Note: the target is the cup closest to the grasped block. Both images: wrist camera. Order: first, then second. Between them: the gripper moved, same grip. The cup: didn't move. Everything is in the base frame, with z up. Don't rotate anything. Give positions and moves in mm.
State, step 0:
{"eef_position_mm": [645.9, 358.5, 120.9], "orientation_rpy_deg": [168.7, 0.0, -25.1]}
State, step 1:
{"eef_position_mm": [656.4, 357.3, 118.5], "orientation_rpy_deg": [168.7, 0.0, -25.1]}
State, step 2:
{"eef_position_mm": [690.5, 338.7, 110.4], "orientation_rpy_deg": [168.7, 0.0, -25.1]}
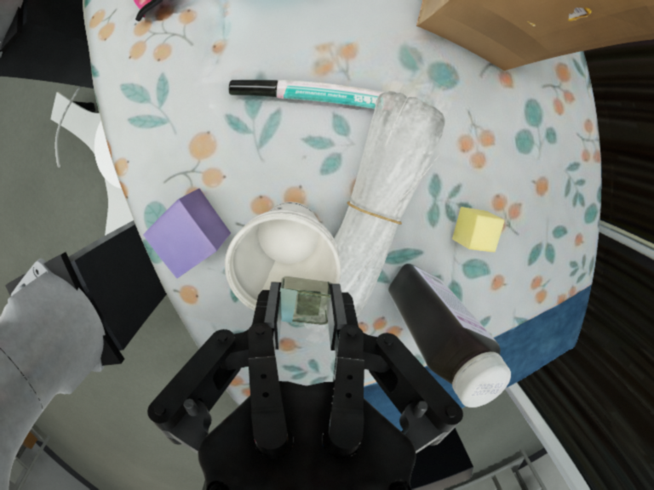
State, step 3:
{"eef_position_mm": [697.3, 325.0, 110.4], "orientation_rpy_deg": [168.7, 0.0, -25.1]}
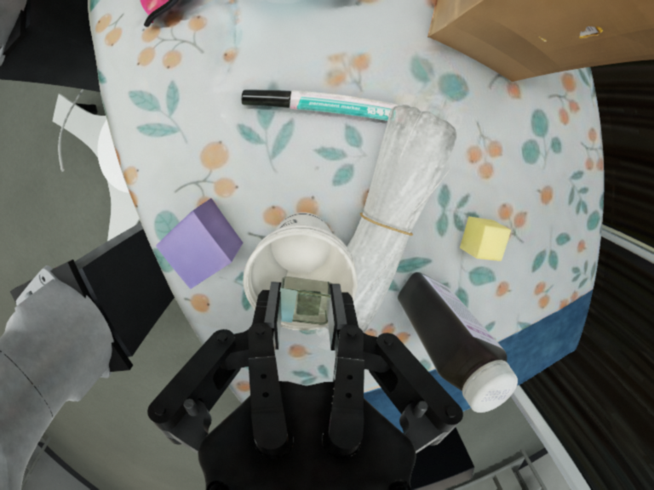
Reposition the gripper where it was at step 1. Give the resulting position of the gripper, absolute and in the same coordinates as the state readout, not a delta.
[656.4, 357.3, 118.5]

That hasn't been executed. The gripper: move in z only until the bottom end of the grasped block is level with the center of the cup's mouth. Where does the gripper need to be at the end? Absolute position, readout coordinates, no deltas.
[697.3, 325.0, 106.0]

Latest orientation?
[168.7, 0.0, -25.1]
